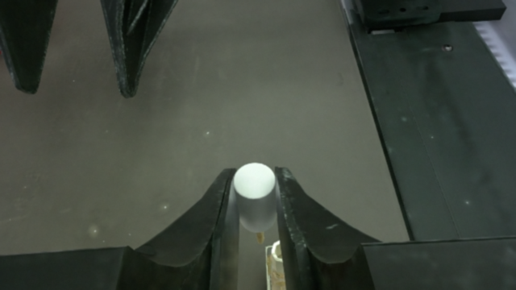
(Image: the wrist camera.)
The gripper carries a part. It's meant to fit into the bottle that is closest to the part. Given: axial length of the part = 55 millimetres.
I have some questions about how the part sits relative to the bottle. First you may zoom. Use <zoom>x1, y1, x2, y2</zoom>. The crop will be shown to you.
<zoom>210, 180, 320, 290</zoom>
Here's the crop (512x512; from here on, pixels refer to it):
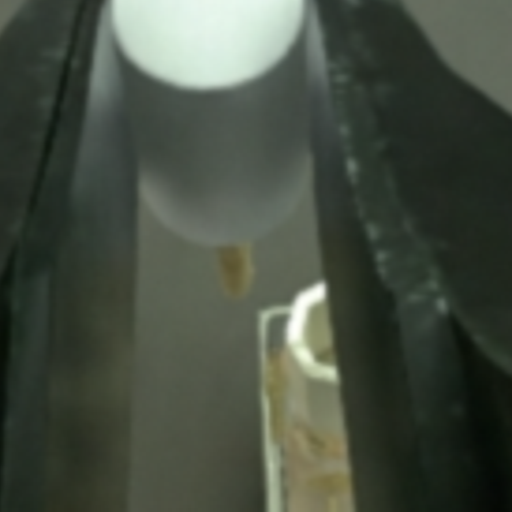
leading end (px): (237, 287)
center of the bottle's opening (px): (340, 330)
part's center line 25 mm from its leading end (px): (225, 177)
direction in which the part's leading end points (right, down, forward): [0.05, 0.60, 0.80]
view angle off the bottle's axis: 20°
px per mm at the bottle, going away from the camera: 9.7
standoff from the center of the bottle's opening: 3 mm
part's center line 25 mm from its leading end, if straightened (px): (221, 180)

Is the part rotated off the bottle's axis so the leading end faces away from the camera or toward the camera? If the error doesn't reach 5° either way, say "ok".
ok

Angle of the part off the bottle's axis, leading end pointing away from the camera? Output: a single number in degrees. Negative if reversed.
-1

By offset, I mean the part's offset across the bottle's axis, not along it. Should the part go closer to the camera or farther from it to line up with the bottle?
Closer

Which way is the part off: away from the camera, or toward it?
away

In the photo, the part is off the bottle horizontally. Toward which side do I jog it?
The right side
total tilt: 1°
